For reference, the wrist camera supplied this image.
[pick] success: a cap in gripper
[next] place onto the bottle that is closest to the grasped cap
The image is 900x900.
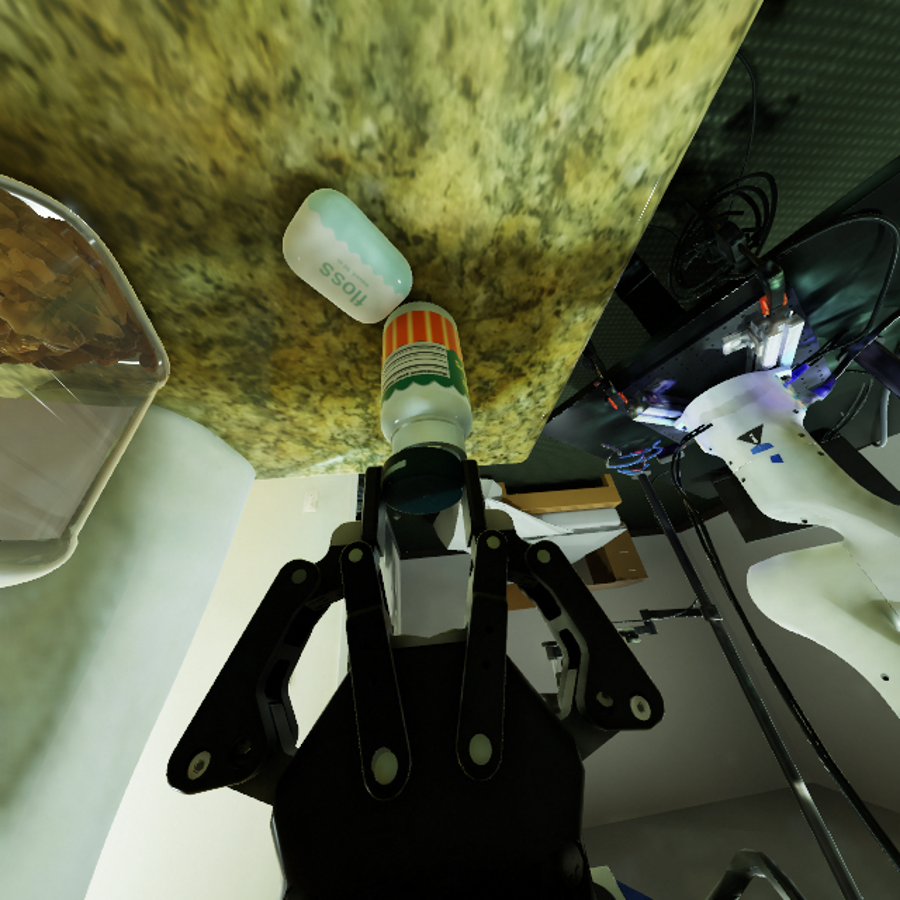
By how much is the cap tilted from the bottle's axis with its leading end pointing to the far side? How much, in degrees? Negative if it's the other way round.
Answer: 5.8
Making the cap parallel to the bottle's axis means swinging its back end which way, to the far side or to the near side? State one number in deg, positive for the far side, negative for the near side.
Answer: 5.8
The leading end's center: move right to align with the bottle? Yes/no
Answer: Yes
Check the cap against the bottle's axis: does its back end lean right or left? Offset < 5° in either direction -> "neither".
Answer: neither
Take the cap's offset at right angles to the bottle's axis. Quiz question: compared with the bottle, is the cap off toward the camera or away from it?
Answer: Away from it
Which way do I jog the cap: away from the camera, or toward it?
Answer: toward
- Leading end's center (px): [422, 471]
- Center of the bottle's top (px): [430, 463]
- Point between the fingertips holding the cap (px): [422, 470]
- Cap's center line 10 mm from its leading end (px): [423, 488]
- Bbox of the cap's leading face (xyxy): [382, 445, 461, 491]
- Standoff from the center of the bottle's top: 0.0032 m
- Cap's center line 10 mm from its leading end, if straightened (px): [423, 488]
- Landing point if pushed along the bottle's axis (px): [422, 465]
